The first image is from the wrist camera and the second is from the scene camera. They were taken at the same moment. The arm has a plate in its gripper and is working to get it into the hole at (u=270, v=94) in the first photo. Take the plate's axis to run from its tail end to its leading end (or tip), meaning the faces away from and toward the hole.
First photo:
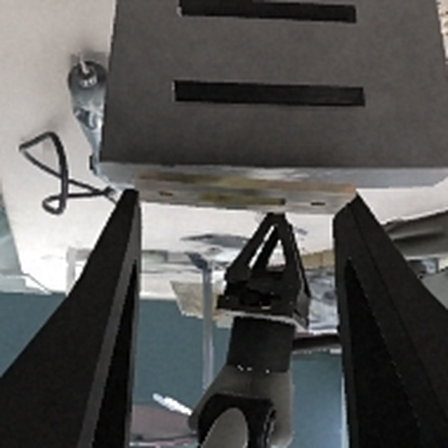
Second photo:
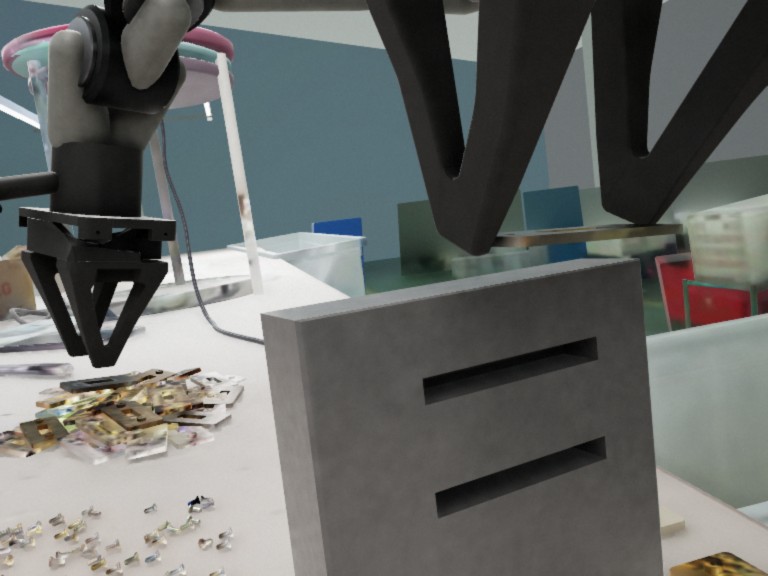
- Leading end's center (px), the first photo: (239, 206)
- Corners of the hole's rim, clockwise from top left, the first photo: (173, 80), (363, 86), (365, 107), (172, 101)
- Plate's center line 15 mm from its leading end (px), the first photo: (243, 189)
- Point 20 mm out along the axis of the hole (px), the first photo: (281, 60)
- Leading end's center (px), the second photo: (539, 234)
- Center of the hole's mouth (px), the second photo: (516, 368)
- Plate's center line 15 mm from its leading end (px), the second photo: (589, 234)
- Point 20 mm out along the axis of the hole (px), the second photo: (580, 382)
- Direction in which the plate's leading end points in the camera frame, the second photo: [-0.49, -0.07, 0.87]
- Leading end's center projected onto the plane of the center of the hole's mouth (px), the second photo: (532, 234)
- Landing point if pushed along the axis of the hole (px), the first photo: (238, 208)
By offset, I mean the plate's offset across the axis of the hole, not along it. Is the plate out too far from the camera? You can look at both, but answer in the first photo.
No
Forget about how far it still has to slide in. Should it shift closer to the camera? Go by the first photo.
No
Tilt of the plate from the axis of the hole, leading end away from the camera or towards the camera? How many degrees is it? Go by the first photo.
1.9 degrees towards
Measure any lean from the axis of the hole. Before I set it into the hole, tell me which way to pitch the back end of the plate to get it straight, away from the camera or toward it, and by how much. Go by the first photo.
Toward the camera by 1.9°
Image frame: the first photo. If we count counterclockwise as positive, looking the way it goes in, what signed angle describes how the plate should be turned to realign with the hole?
3.0°
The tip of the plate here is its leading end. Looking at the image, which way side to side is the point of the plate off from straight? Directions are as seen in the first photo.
Right
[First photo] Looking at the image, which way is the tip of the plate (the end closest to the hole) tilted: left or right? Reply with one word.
right
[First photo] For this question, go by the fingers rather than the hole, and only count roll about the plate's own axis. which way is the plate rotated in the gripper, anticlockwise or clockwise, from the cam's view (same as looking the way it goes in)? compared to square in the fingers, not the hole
clockwise
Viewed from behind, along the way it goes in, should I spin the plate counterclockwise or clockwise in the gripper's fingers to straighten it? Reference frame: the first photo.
counterclockwise
